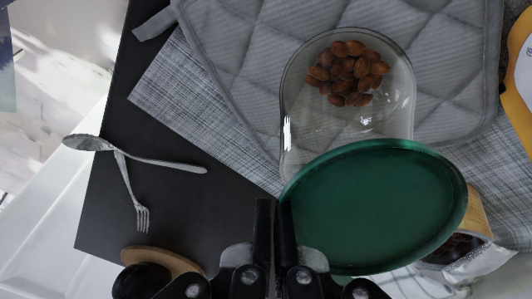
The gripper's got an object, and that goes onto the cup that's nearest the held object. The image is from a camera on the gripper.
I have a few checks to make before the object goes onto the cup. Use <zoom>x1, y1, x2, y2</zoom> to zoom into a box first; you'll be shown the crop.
<zoom>240, 9, 530, 299</zoom>
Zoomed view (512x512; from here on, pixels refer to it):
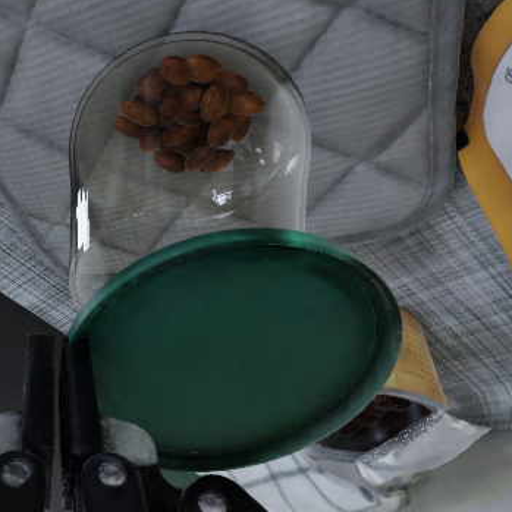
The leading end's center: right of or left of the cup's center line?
right
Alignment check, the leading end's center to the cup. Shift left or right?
left
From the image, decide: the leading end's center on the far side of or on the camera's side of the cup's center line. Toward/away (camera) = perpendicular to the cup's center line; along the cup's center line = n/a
far side
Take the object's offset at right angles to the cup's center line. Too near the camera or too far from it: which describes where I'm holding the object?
Too far from it.
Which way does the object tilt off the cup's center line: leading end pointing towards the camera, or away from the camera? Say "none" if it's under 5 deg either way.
away
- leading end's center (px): (219, 361)
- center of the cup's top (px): (180, 294)
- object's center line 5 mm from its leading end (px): (224, 375)
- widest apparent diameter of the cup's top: 235 px
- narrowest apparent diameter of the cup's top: 146 px
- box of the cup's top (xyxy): [68, 210, 303, 356]
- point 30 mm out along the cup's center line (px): (178, 380)
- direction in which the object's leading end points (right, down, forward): [-0.01, -0.60, 0.80]
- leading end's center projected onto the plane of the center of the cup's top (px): (217, 302)
